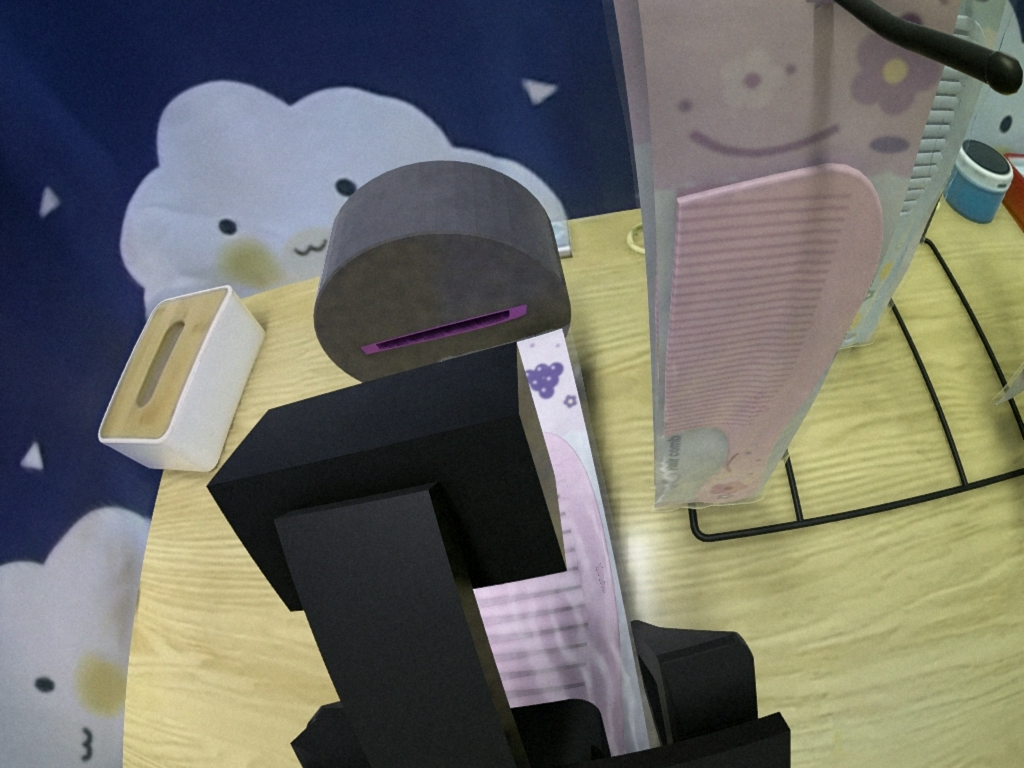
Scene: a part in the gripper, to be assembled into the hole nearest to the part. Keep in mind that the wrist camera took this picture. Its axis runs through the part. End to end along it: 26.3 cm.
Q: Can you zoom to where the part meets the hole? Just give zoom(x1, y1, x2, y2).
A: zoom(340, 140, 940, 740)
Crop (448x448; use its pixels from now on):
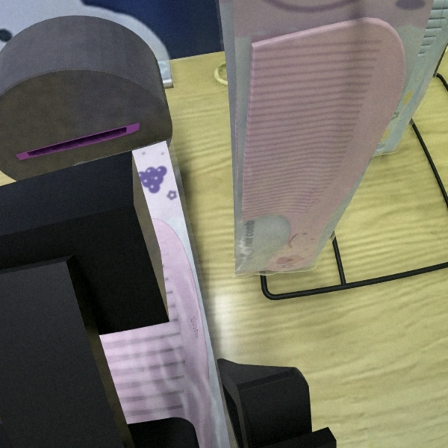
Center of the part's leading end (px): [120, 151]
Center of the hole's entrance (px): [76, 143]
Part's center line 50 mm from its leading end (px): [133, 225]
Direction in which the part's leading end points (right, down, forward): [-0.15, -0.85, 0.50]
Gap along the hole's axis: 10 mm
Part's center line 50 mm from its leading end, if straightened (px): [128, 224]
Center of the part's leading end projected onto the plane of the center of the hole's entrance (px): [119, 138]

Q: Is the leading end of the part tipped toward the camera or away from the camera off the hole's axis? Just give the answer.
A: Toward

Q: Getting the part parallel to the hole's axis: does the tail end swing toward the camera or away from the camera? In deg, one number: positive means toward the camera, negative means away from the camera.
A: 3

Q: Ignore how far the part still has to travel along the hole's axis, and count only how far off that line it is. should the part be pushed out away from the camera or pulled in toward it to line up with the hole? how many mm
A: pushed out away from the camera, 2 mm

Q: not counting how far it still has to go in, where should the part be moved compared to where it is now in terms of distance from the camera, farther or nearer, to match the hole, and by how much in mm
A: farther, 2 mm

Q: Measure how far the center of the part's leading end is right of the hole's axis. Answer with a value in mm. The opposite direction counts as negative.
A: 27
